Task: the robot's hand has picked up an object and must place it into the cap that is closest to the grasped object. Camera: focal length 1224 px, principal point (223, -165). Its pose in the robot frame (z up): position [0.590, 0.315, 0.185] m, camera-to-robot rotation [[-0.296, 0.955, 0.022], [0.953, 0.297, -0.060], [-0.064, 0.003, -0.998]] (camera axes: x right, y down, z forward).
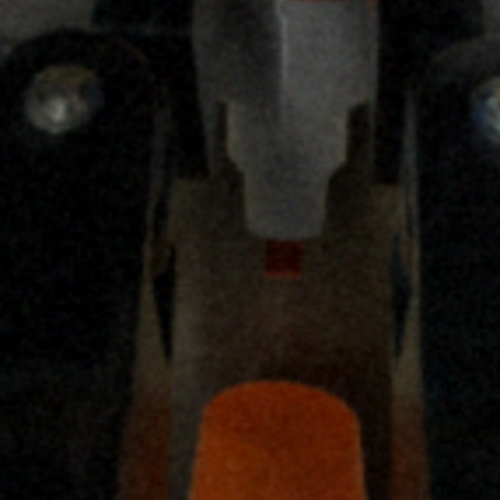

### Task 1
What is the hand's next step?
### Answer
Tilt the object's tail end 2° away from the camera, pivoting on its leading end. Move the object 1.8 mm toward the camera. Then slide it straight in.
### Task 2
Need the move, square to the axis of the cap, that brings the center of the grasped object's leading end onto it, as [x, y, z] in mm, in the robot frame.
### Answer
[-0.1, 0.3, 1.8]
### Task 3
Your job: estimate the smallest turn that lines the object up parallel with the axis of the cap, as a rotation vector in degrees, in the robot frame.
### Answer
[1, -2, -1]
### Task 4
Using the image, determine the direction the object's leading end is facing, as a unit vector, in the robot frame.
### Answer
[0.96, 0.27, -0.04]
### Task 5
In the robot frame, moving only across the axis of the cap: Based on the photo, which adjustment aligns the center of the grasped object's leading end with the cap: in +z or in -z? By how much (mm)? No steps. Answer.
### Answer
+z, 1.8 mm
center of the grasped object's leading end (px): (283, 283)
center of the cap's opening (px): (280, 415)
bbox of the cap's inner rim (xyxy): [214, 384, 347, 449]
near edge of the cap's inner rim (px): (279, 449)
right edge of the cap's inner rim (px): (348, 420)
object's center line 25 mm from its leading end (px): (289, 28)
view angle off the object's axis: 67°
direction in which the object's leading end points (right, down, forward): [-0.02, 1.00, 0.05]
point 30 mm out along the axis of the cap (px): (292, 104)
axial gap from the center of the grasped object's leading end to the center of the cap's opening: 12.1 mm
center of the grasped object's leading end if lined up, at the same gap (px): (285, 290)
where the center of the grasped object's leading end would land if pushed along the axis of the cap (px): (278, 406)
